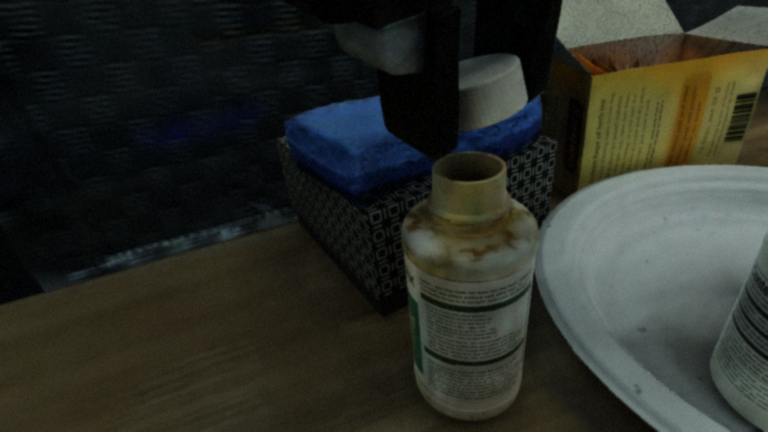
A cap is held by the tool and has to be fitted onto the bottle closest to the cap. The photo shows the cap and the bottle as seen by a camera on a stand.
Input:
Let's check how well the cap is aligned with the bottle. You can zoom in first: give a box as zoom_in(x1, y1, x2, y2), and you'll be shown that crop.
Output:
zoom_in(350, 50, 530, 230)
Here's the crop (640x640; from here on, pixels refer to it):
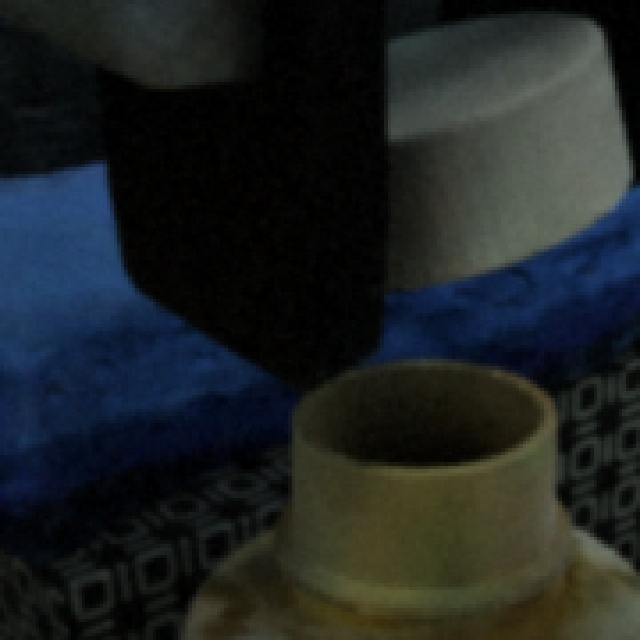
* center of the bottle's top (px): (422, 412)
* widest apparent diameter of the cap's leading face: 368 px
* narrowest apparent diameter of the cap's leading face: 125 px
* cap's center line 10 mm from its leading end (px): (420, 91)
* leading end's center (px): (448, 217)
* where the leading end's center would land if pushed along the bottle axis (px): (446, 406)
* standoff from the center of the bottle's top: 15.9 mm
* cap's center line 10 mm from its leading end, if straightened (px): (450, 85)
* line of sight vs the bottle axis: 64 degrees
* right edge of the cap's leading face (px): (634, 171)
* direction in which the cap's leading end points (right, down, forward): [0.31, 0.82, 0.49]
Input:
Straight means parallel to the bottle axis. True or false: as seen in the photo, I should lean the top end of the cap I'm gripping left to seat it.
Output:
False
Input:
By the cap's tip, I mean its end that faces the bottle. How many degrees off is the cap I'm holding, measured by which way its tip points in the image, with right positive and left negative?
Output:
13°
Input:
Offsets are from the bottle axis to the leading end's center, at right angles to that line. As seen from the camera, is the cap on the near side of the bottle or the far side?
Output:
far
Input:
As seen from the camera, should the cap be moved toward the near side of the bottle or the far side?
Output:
near
